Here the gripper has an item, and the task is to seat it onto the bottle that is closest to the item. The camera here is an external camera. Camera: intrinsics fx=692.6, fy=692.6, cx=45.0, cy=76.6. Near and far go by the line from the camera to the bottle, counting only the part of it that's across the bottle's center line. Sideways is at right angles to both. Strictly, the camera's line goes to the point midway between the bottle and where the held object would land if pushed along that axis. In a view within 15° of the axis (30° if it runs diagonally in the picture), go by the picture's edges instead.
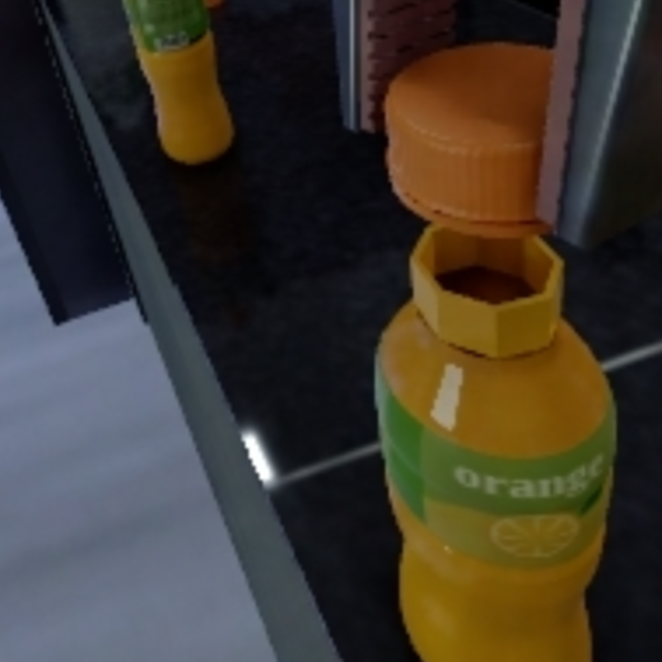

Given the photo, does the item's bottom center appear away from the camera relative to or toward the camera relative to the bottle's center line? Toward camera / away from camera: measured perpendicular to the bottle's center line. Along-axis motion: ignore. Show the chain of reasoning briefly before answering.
Bottom at (491, 170), bottle at (483, 259)
Gap along the axis ≈ 32.1 mm
Pushed straight on, it lands at (492, 298)
Its miss has a component of 38.0 px toward the camera
Scale that way ≈ 3.71 px/mm
Offset = 38.0 / 3.71 = 10.2 mm
Answer: Toward

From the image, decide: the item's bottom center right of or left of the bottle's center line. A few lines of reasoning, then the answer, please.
Bottom at (491, 170), bottle at (483, 259)
Gap along the axis ≈ 32.1 mm
Pushed straight on, it lands at (492, 298)
Its miss has a component of 8.4 px right
Scale that way ≈ 5.96 px/mm
Offset = 8.4 / 5.96 = 1.4 mm
Answer: Right

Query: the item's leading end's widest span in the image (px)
221 px

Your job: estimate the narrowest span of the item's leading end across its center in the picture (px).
124 px

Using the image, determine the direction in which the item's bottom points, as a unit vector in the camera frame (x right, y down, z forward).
[0.35, 0.82, 0.46]

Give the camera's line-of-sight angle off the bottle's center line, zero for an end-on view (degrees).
45°
